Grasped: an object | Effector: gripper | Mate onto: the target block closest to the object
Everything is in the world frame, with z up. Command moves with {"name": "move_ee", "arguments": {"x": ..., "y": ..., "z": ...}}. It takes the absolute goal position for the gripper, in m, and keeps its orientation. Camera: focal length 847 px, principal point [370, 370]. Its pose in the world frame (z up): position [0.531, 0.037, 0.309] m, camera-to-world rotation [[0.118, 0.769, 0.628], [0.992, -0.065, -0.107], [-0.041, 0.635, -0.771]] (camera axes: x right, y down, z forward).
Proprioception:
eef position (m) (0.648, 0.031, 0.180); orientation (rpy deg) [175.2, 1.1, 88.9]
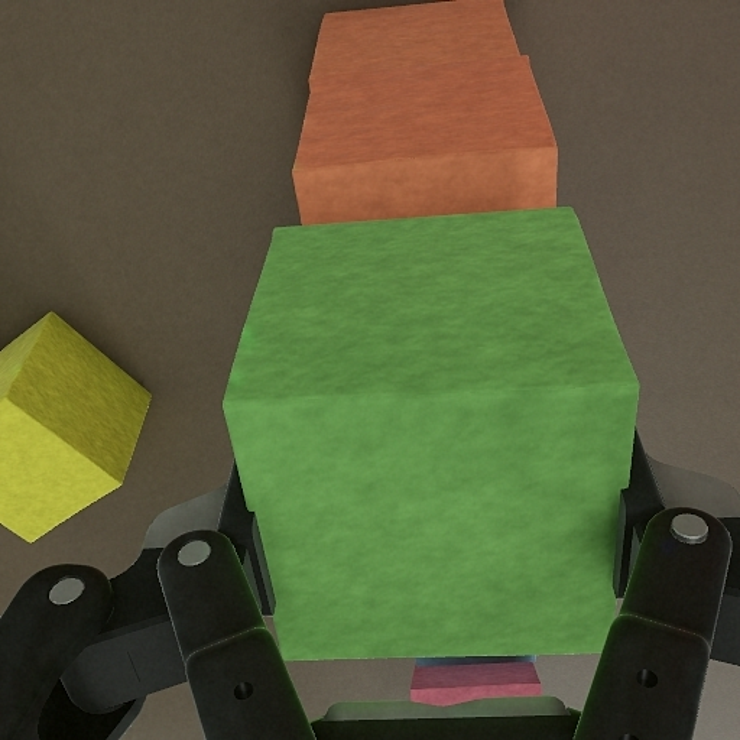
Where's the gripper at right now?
(0.648, 0.031, 0.180)
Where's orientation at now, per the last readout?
[175.2, 1.1, 88.9]
